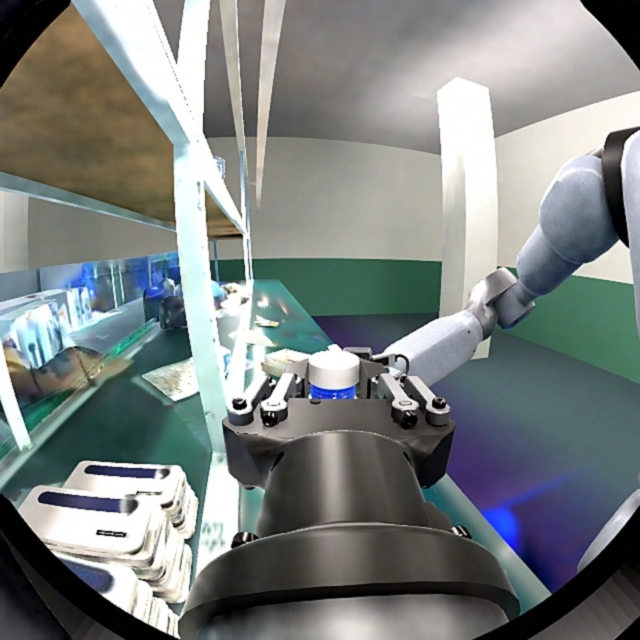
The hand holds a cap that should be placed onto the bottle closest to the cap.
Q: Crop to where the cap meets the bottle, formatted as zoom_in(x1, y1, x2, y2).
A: zoom_in(270, 320, 370, 420)
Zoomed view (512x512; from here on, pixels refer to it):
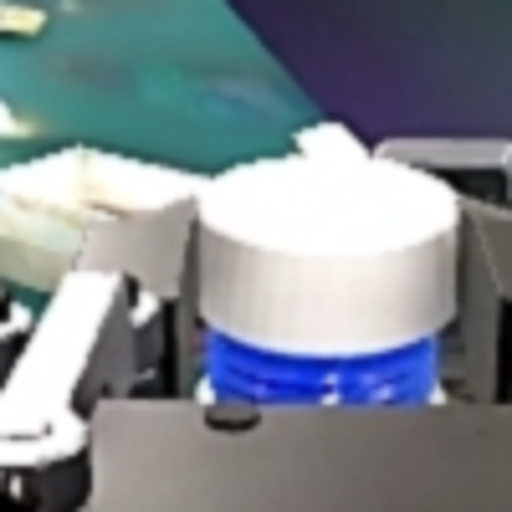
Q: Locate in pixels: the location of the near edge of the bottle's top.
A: (321, 359)
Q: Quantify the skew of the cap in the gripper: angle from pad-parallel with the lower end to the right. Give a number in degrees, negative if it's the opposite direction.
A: 0
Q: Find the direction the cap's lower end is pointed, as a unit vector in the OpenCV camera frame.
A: [-0.01, 0.97, 0.23]
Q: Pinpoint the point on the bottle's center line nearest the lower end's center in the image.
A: (323, 303)
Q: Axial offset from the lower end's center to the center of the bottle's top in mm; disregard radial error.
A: 1.6 mm
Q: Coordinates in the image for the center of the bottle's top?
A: (322, 314)
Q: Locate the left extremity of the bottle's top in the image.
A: (213, 312)
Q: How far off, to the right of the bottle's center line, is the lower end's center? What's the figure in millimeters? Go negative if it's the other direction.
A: 0.3
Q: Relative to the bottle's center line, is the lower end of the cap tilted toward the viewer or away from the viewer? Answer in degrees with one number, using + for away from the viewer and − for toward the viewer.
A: 2
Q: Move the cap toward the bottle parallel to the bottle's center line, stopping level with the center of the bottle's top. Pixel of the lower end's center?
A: (325, 310)
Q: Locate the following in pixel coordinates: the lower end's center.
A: (325, 299)
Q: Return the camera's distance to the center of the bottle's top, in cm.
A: 23.1 cm
